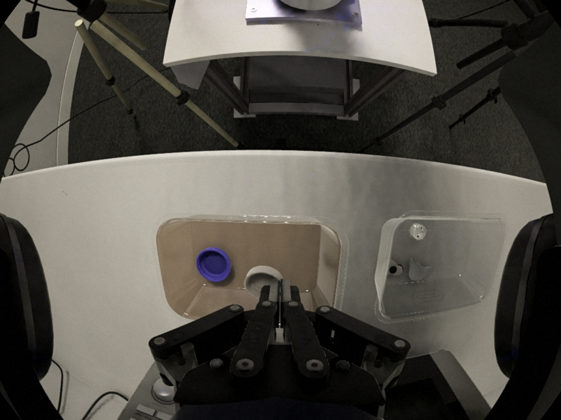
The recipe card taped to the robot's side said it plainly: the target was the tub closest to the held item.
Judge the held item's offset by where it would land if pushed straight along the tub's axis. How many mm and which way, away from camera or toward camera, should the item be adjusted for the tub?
10 mm away from the camera.
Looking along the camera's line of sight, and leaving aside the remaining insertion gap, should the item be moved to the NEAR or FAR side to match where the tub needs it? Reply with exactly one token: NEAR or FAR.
FAR
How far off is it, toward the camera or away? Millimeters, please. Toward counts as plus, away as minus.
+10 mm
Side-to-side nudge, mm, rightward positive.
-17 mm
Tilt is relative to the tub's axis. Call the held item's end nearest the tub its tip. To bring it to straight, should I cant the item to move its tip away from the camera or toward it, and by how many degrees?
Tip away from the camera, 12°
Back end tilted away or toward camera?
away
